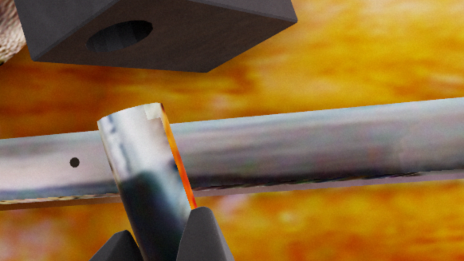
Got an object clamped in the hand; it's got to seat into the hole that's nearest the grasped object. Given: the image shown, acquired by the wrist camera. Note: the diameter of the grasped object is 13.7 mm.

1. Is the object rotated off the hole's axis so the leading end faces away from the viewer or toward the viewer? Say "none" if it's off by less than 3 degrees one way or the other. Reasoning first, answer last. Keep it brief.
Leading end at [129, 112]
20 mm back along its center line: [161, 210]
If it were straight, that would be at [160, 210]
The difference has a component of 1.0 px away from the viewer
At about 0.51 px/mm, that's 1.0 / 0.51 = 2.0 mm
Its tail end leans asin(2.0 / 20) = 6° that way, so its leading end points toward the viewer
Answer: Toward
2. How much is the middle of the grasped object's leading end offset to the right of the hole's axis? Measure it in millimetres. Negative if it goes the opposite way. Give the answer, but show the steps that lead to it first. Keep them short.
Leading end at [129, 112], hole at [119, 36]
Gap along the axis ≈ 16.6 mm
Pushed straight in, it lands at [104, 34]
Its miss has a component of 13.4 px to the left
Scale that way ≈ 4.99 px/mm
Offset = 13.4 / 4.99 = 2.7 mm
Answer: -2.7
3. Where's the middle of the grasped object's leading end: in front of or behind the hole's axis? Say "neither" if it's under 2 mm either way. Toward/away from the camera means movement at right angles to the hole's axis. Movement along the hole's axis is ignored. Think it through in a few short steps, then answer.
Leading end at [129, 112], hole at [119, 36]
Gap along the axis ≈ 16.6 mm
Pushed straight in, it lands at [104, 34]
Its miss has a component of 6.7 px toward the viewer
Scale that way ≈ 1.83 px/mm
Offset = 6.7 / 1.83 = 3.7 mm
Answer: In front
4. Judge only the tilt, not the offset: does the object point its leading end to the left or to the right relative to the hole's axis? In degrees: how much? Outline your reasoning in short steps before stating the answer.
Leading end at [129, 112]
20 mm back along its center line: [161, 210]
If it were straight, that would be at [160, 210]
The difference has a component of 0.9 px to the right
At about 5.25 px/mm, that's 0.9 / 5.25 = 0.2 mm
Its tail end leans asin(0.2 / 20) = 1° that way, so its leading end points to the left
Answer: Left, 1 degree
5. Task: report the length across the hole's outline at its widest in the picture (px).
70 px
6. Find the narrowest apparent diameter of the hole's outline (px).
25 px
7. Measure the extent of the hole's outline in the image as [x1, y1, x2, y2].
[85, 20, 152, 52]
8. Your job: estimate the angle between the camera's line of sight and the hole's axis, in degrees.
69 degrees
